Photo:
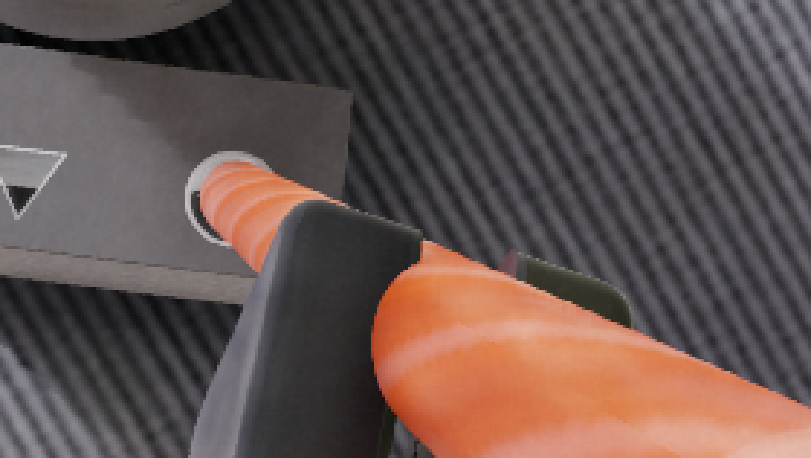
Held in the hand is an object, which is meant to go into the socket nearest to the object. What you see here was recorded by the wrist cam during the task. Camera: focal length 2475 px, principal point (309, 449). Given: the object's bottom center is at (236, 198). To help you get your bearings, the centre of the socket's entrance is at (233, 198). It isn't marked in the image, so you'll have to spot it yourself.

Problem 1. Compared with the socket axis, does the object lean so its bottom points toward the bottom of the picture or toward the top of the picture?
Up
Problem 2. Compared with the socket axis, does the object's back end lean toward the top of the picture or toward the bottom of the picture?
Down
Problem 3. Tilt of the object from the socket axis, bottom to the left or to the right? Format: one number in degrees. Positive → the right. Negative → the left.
2
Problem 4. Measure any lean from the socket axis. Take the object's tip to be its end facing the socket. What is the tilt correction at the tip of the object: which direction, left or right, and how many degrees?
Left, 2°
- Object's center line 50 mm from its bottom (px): (270, 220)
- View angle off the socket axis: 9 deg
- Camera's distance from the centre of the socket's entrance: 28.9 cm
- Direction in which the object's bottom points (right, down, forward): [-0.09, -0.14, 0.99]
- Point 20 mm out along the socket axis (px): (253, 178)
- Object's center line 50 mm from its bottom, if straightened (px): (292, 139)
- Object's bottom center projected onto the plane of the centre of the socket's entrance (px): (234, 200)
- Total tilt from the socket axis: 9 deg
